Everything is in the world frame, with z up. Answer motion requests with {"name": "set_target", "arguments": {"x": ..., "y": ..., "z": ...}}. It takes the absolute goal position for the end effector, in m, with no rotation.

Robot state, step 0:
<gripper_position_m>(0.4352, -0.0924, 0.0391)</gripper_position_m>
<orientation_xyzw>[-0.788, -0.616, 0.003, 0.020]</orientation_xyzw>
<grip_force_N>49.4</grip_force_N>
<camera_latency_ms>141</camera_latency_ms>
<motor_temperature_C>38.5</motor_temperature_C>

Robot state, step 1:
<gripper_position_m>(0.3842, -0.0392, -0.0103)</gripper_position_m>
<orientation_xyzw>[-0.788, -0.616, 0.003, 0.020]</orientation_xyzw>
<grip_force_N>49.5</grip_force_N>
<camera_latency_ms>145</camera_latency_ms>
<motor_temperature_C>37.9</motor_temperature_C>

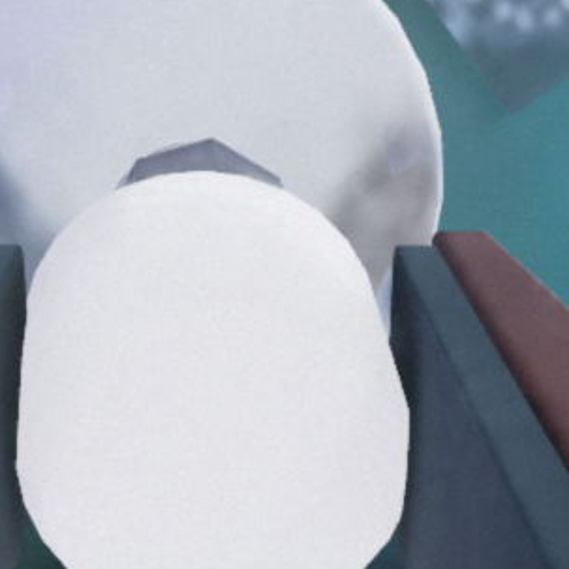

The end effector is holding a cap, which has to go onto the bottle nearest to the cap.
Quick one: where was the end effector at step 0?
(0.4352, -0.0924, 0.0391)

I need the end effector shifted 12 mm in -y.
{"name": "set_target", "arguments": {"x": 0.3842, "y": -0.0512, "z": -0.0103}}
